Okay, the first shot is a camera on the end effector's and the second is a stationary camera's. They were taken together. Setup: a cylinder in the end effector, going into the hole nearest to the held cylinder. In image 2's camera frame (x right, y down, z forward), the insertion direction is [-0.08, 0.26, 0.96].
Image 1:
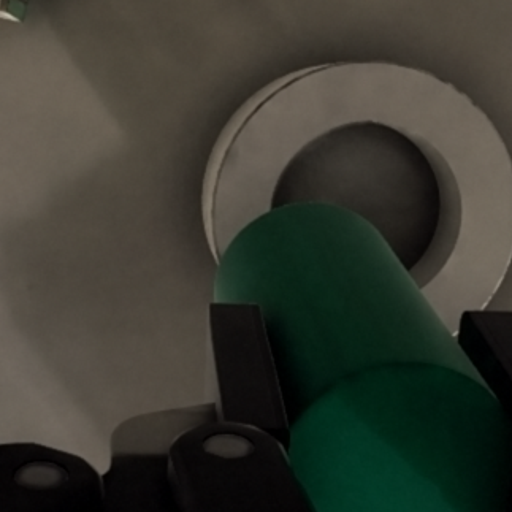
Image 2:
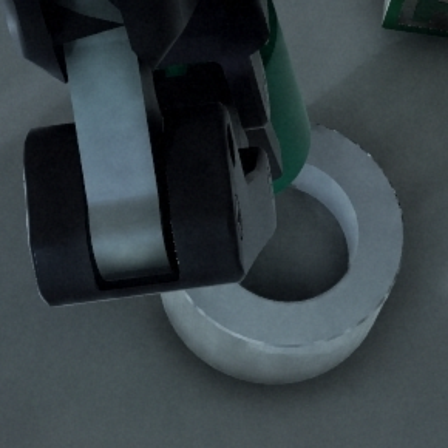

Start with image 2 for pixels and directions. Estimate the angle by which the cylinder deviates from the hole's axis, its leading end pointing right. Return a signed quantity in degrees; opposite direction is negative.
12
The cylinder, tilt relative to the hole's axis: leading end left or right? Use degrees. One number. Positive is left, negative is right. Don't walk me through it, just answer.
-12
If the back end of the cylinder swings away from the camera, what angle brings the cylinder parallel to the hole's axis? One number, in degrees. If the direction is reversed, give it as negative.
6
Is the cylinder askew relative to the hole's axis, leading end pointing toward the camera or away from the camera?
away
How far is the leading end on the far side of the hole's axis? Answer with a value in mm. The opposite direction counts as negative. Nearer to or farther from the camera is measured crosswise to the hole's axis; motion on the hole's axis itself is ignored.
9.6
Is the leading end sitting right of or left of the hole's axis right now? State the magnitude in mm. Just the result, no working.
left, 13.1 mm
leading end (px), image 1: (304, 285)
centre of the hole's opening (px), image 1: (365, 215)
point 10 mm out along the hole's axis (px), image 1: (376, 221)
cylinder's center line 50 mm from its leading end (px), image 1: (369, 437)
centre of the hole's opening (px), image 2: (284, 229)
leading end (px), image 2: (244, 138)
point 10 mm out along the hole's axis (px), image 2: (289, 213)
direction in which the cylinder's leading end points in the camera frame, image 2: [0.15, 0.20, 0.97]
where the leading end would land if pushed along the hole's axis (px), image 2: (236, 176)
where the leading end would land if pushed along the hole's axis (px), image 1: (288, 267)
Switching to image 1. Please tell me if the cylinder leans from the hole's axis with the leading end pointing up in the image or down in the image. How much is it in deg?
up, 13°
